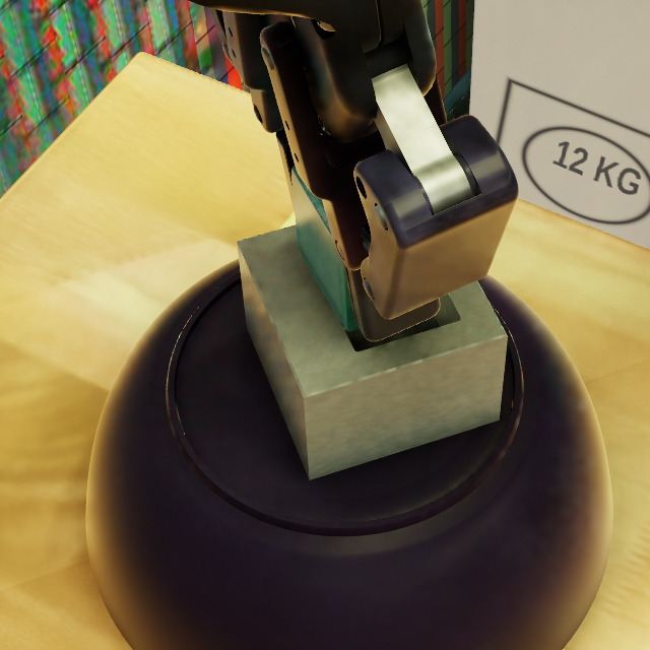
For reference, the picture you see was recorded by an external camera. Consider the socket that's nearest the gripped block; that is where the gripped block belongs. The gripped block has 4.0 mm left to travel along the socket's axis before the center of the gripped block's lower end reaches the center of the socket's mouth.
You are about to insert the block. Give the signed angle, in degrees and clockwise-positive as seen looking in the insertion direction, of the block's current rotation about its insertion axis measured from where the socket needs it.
-6°
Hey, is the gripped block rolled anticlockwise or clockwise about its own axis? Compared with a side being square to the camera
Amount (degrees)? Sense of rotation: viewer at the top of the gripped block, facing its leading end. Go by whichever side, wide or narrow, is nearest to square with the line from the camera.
21° anticlockwise
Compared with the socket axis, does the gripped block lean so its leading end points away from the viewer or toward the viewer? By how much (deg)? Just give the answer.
1° away
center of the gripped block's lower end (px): (363, 274)
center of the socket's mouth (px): (383, 283)
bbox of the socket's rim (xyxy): [306, 219, 462, 352]
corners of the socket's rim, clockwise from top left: (306, 248), (409, 219), (462, 320), (354, 352)
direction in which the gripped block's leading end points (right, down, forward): [0.09, 0.60, 0.80]
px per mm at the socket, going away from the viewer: 2.8
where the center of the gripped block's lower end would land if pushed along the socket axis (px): (363, 283)
